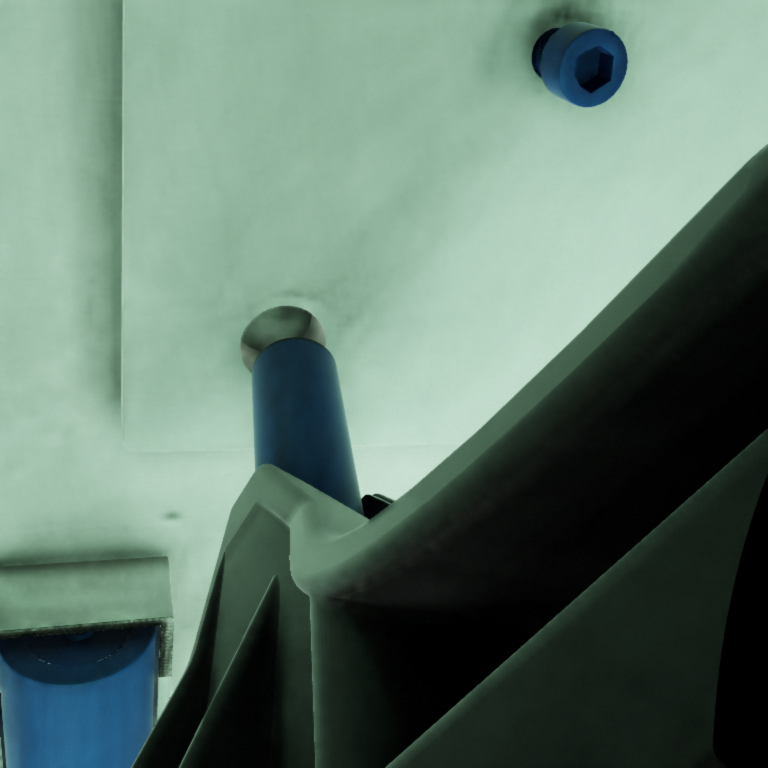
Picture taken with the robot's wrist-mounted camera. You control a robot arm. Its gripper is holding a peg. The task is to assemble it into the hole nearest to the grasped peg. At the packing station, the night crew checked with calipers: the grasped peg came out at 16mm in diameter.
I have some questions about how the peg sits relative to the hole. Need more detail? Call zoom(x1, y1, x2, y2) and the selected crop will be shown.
zoom(150, 250, 450, 550)
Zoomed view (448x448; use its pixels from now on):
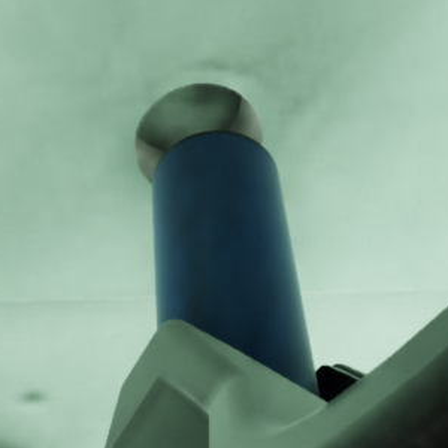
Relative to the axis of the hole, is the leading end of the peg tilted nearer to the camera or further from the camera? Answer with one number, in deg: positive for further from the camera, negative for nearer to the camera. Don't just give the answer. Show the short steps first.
If it were straight, the peg would be seen about 30° from end-on
It's seen about 33° from end-on
Its tail end leans 33 - 30 = 3° further from the camera, so its leading end points nearer to the camera
Answer: -3
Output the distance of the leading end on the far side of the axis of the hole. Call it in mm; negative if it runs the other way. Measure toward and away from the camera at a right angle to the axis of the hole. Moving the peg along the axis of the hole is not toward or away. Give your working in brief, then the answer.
Leading end at [215, 182], hole at [199, 142]
Gap along the axis ≈ 9.9 mm
Pushed straight in, it lands at [202, 147]
Its miss has a component of 5.1 px further from the camera
Scale that way ≈ 6.68 px/mm
Offset = 5.1 / 6.68 = 0.8 mm
Answer: 0.8
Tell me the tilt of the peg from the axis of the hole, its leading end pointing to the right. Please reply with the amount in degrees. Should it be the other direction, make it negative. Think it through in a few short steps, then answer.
Leading end at [215, 182]
30 mm back along its center line: [232, 336]
If it were straight, that would be at [267, 316]
The difference has a component of 39.6 px to the left
At about 9.44 px/mm, that's 39.6 / 9.44 = 4.2 mm
Its tail end leans asin(4.2 / 30) = 8° that way, so its leading end points to the right
Answer: 8
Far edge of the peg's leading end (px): [234, 231]
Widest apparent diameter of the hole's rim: 128 px
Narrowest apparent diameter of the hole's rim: 112 px
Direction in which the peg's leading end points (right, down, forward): [-0.14, -0.56, 0.82]
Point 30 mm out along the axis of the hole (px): [245, 262]
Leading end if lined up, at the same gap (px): [213, 178]
